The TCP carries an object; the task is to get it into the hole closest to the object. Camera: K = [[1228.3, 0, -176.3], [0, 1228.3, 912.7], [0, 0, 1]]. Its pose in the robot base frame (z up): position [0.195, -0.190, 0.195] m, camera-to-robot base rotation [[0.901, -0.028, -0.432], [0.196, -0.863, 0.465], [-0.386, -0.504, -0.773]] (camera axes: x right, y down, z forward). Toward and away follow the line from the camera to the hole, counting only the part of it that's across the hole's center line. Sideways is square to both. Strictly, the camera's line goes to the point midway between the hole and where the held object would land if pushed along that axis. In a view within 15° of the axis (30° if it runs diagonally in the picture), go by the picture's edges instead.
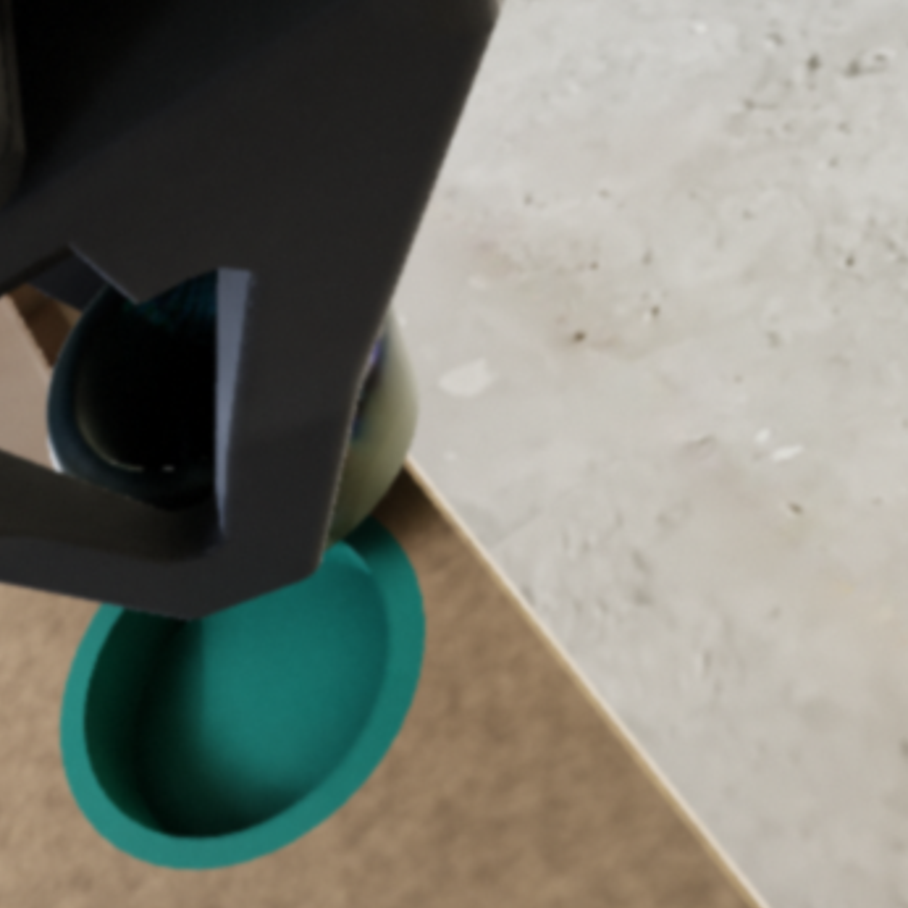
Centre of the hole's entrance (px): (221, 679)
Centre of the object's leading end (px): (248, 450)
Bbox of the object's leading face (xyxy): [99, 306, 421, 597]
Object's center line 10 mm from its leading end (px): (217, 398)
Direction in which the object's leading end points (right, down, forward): [0.59, 0.26, 0.77]
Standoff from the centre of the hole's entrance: 5.2 mm
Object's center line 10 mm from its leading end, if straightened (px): (201, 406)
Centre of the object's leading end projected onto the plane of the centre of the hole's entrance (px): (271, 472)
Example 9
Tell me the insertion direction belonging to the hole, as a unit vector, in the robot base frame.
[0.36, 0.26, -0.90]
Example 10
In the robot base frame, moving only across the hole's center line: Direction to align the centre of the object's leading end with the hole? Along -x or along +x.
-x
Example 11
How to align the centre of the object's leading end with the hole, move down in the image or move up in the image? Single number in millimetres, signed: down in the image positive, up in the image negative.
20.0
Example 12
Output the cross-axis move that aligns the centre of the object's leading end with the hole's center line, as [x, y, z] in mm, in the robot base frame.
[-5.5, -22.4, -8.7]
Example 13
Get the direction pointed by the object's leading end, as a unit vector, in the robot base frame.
[0.19, 0.24, -0.95]
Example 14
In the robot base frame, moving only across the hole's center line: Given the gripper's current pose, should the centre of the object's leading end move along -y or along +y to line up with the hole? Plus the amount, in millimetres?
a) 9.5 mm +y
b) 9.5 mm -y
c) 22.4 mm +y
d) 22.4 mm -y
d
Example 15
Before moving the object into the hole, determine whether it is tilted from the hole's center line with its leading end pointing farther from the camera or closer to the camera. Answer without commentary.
Farther
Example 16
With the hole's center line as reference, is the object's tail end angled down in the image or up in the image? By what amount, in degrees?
9° up
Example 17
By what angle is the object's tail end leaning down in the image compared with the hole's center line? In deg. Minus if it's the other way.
-9
